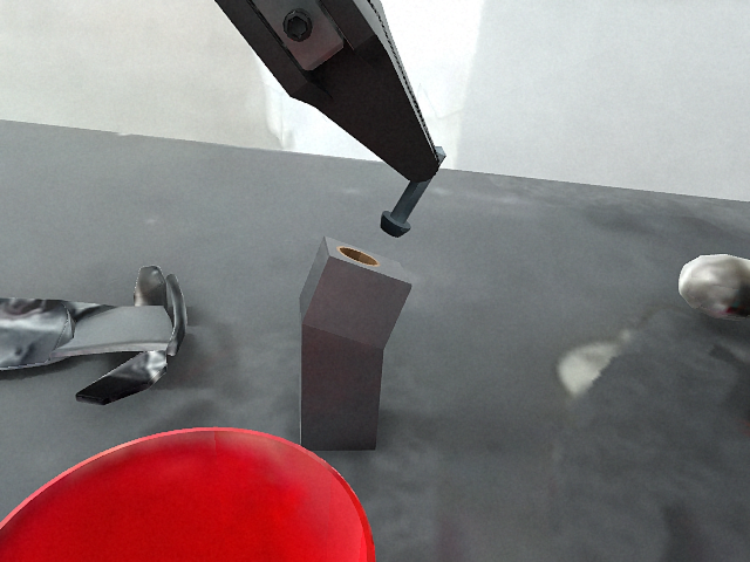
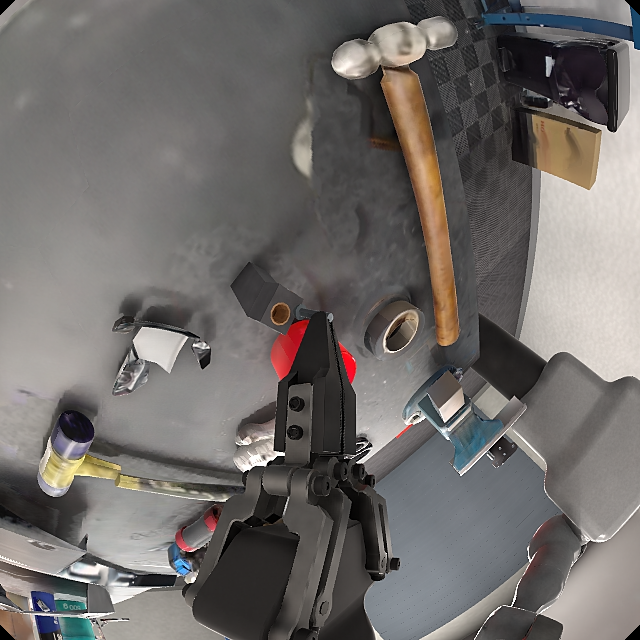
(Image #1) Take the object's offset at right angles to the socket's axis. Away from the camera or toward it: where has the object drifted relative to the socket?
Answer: Toward it

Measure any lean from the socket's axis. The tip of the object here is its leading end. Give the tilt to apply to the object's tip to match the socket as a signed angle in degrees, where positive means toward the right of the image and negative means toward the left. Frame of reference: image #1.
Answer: +7°

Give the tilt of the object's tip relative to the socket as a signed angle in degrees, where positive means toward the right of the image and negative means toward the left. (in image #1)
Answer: -7°

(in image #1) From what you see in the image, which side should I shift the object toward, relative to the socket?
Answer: The left

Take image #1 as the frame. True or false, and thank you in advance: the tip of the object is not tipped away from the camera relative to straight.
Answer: False

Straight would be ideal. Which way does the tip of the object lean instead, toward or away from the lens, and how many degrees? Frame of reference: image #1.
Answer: Away from the lens, 9°
